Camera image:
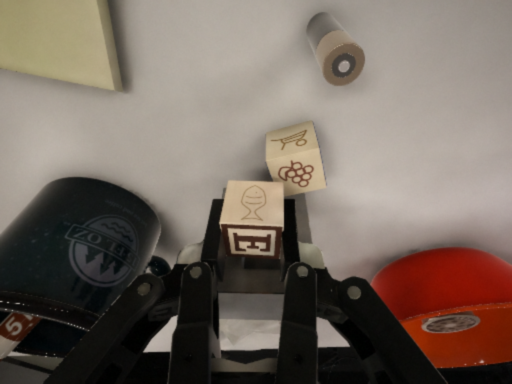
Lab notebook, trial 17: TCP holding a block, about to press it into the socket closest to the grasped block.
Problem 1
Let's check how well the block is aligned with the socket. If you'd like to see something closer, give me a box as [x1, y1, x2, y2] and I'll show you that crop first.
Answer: [160, 150, 330, 320]
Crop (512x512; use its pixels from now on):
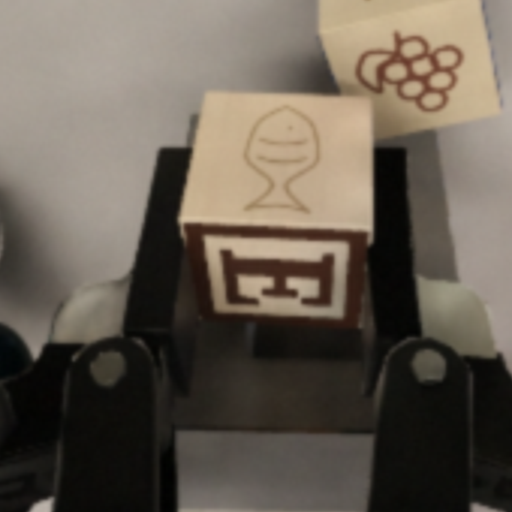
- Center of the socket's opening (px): (326, 288)
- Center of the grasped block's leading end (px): (285, 257)
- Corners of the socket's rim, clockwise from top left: (254, 226), (399, 228), (410, 361), (243, 358)
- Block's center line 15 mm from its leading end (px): (283, 208)
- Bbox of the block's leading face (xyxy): [196, 194, 363, 331]
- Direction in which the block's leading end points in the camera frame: [0.01, 0.70, 0.71]
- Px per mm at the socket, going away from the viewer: 4.2
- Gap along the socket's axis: 11.4 mm
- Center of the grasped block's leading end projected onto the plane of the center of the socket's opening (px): (286, 291)
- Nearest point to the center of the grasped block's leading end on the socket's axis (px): (327, 255)
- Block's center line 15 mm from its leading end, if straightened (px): (282, 206)
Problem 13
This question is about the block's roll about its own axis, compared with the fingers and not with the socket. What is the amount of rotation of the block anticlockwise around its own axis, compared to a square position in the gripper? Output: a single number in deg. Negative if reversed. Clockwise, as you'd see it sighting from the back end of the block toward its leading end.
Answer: -1.8
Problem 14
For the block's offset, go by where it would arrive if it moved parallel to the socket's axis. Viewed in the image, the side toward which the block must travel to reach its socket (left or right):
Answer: Right
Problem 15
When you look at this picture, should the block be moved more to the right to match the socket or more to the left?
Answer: right
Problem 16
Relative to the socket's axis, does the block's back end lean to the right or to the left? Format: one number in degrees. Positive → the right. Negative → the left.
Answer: 0.7
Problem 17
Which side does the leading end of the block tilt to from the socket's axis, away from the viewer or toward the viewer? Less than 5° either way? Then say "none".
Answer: none
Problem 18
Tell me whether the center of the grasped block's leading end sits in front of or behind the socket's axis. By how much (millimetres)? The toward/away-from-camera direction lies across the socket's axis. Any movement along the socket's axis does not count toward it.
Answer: 0.5 mm in front
